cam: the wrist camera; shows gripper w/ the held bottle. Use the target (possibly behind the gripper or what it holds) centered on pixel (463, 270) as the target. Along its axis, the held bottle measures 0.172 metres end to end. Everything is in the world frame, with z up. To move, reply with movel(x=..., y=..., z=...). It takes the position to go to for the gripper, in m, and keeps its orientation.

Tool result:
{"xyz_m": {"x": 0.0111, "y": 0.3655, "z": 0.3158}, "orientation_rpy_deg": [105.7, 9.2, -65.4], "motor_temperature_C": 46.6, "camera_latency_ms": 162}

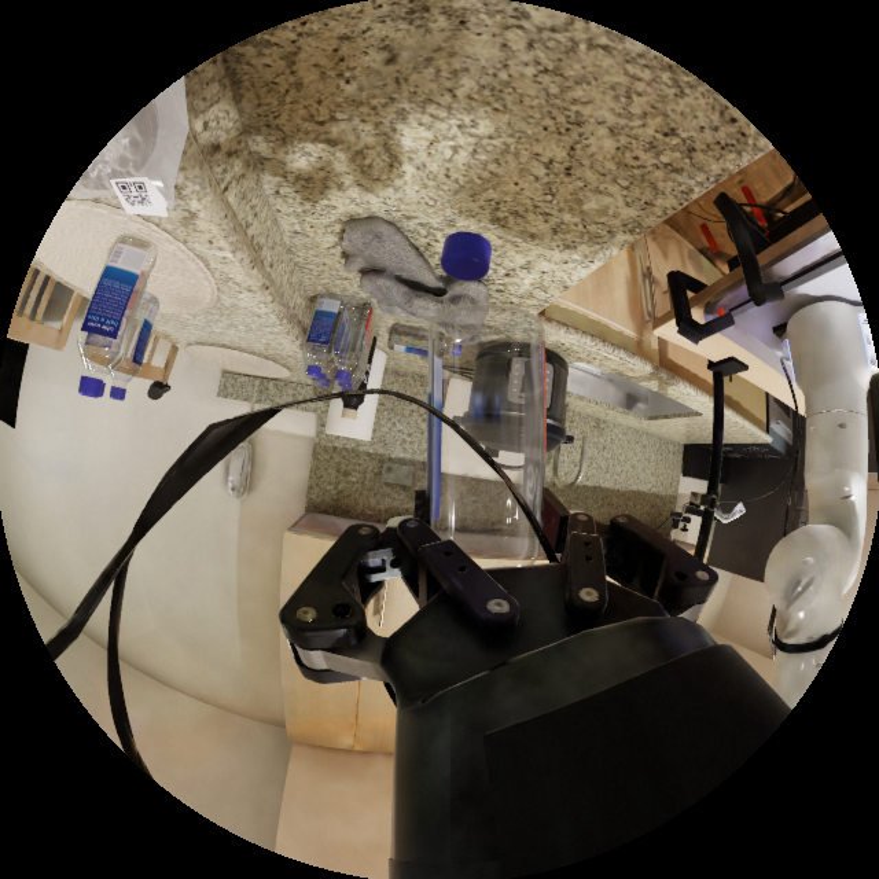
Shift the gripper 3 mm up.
movel(x=0.0111, y=0.3655, z=0.3188)
